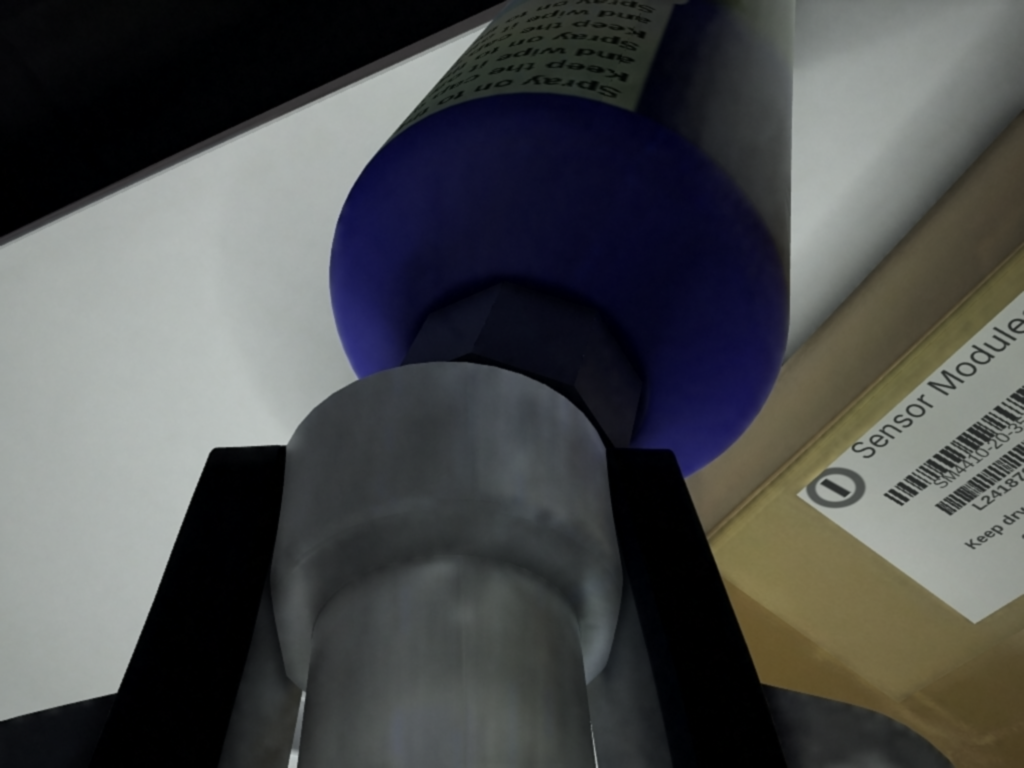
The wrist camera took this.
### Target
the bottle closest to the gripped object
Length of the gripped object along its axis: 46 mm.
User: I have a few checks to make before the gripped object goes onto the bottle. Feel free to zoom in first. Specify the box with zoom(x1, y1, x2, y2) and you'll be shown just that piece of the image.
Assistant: zoom(180, 178, 770, 768)
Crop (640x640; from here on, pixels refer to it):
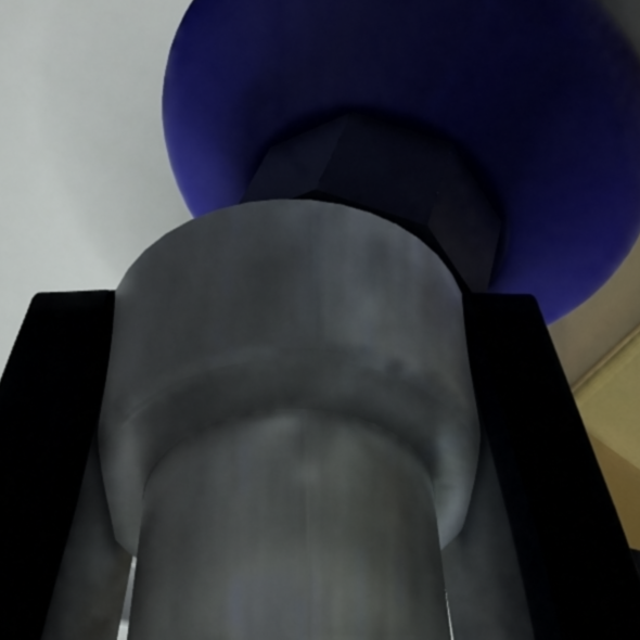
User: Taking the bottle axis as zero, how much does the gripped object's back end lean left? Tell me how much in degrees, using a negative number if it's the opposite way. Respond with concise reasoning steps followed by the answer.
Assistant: Leading end at (289, 338)
20 mm back along its center line: (290, 554)
If it were straight, that would be at (202, 546)
The difference has a component of 85.0 px right
At about 15.22 px/mm, that's 85.0 / 15.22 = 5.6 mm
Its back end leans asin(5.6 / 20) = 16° that way, so its leading end points left
Final answer: -16
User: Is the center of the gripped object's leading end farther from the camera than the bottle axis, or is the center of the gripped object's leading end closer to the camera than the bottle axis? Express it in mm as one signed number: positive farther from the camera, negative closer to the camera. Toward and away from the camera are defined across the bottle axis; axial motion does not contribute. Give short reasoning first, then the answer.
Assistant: Leading end at (289, 338), bottle at (343, 305)
Gap along the axis ≈ 4.5 mm
Pushed straight on, it lands at (304, 301)
Its miss has a component of 10.7 px farther from the camera
Scale that way ≈ 8.45 px/mm
Offset = 10.7 / 8.45 = 1.3 mm
Final answer: 1.3
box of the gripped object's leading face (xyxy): [107, 195, 466, 452]
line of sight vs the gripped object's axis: 45°
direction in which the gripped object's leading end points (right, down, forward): [-0.06, -0.62, 0.78]
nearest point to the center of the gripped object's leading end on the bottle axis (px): (329, 342)
